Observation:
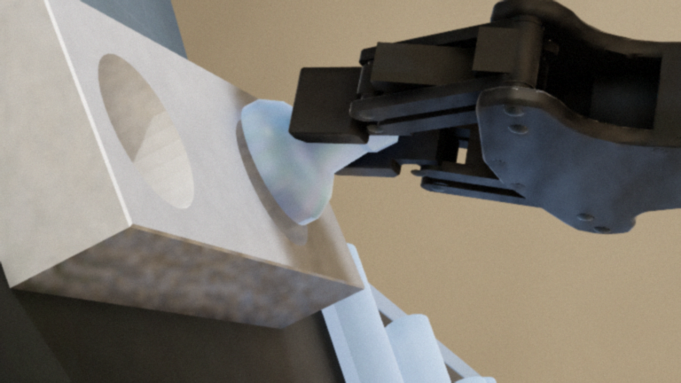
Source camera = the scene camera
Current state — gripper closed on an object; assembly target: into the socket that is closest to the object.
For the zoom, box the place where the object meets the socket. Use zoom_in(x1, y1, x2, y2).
zoom_in(130, 10, 430, 310)
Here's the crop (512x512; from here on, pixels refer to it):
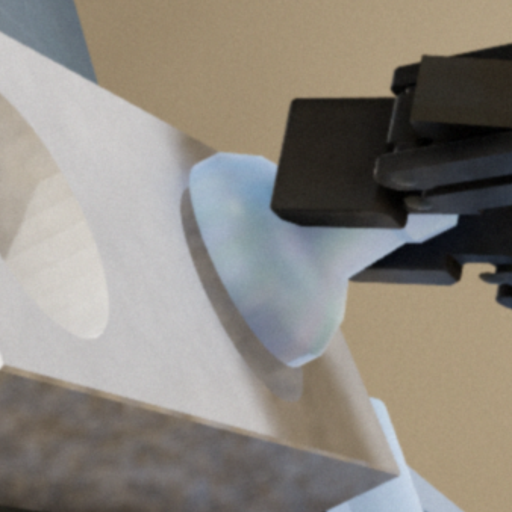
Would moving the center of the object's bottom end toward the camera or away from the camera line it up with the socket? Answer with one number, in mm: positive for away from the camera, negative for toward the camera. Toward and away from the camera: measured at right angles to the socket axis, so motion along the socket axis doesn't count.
-1
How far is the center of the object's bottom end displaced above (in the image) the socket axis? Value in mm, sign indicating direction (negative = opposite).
4
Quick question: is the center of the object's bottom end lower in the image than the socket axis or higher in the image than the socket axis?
Higher
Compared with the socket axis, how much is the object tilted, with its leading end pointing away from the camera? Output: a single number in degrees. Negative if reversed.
0
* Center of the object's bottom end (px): (248, 264)
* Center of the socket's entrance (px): (243, 294)
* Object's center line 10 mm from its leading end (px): (304, 236)
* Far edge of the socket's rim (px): (269, 279)
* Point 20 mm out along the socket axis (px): (355, 237)
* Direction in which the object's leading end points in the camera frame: [-0.87, 0.43, 0.23]
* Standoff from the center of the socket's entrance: 3 mm
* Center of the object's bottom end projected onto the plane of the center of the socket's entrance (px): (233, 272)
